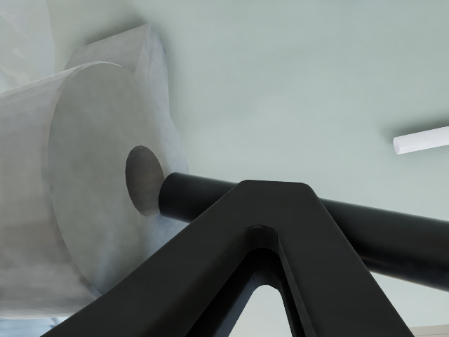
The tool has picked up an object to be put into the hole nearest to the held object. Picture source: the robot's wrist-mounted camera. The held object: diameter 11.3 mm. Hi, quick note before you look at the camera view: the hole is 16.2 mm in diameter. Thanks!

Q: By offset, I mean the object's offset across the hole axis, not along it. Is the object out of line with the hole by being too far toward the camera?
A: No
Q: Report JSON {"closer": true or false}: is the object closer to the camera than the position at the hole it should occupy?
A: {"closer": false}
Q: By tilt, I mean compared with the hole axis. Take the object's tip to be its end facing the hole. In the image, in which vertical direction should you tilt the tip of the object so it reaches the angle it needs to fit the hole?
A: Down
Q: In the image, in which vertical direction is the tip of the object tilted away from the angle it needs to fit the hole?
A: Up
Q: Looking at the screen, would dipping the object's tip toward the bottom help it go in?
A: Yes
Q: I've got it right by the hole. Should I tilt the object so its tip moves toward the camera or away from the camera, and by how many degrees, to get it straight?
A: Tip toward the camera, 10.2°
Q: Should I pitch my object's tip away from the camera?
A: No.
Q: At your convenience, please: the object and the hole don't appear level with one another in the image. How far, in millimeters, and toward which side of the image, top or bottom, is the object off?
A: Toward the bottom, 4.2 mm
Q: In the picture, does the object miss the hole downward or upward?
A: It misses downward in the picture.
